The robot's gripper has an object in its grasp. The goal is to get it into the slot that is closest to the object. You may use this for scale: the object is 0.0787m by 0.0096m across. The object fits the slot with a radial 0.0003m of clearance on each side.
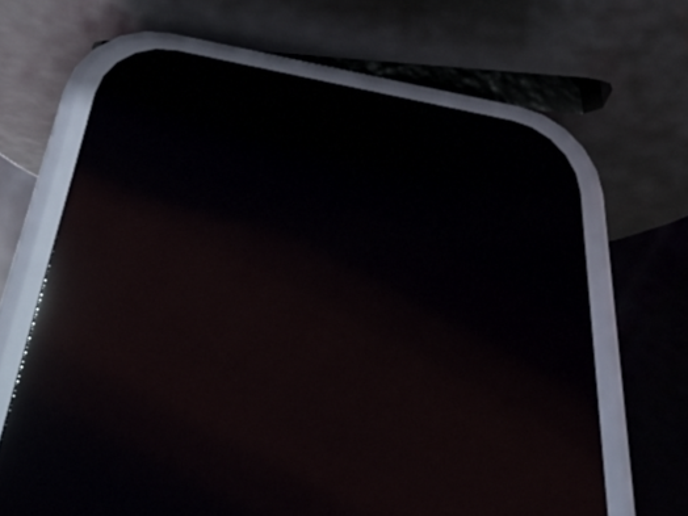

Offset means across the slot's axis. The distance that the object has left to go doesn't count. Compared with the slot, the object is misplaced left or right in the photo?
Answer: Left
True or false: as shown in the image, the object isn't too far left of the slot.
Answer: False
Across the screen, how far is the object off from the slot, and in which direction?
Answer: 0.6 mm to the left
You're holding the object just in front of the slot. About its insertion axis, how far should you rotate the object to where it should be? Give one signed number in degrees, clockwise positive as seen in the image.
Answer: -11°
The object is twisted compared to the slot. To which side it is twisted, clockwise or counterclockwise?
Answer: Clockwise
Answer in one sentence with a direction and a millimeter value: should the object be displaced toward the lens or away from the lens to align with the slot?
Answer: It should be displaced 2.0 mm away from the lens.
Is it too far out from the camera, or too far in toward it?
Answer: Too far in toward the camera, 2.0 mm.
